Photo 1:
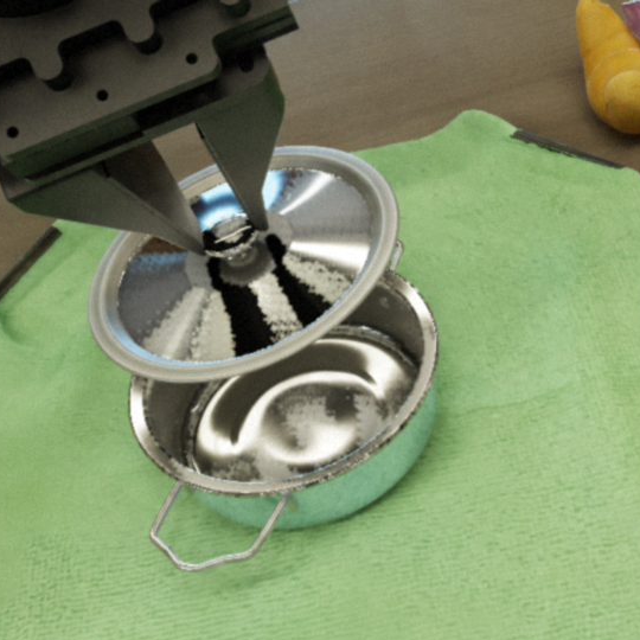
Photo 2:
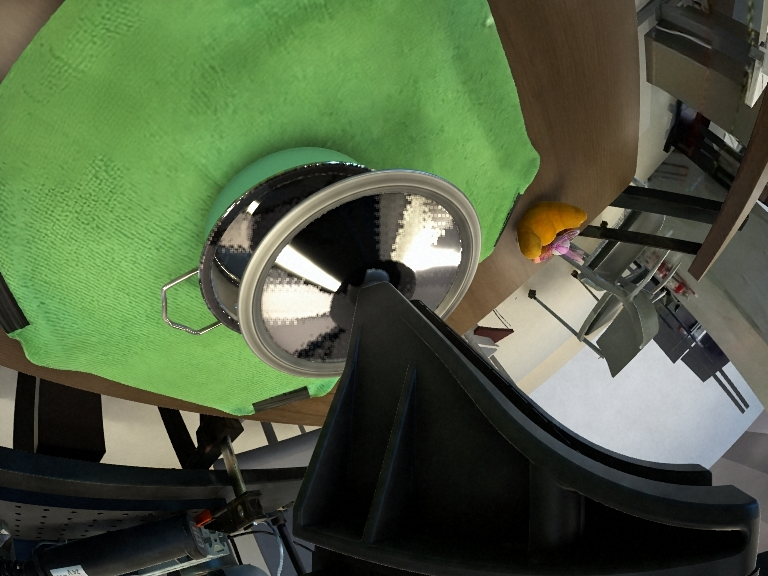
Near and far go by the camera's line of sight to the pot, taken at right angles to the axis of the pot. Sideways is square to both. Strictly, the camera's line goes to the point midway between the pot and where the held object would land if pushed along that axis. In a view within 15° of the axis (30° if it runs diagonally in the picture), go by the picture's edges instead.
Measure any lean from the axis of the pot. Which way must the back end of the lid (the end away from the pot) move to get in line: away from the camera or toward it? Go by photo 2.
Away from the camera
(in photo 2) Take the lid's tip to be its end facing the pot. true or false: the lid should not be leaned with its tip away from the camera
true
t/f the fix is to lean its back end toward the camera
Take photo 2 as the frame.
false
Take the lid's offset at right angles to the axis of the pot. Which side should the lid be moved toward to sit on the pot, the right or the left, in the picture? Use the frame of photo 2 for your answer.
left
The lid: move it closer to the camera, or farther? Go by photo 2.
Farther
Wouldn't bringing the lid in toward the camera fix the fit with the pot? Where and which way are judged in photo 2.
No
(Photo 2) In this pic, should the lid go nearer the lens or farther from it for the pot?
Farther
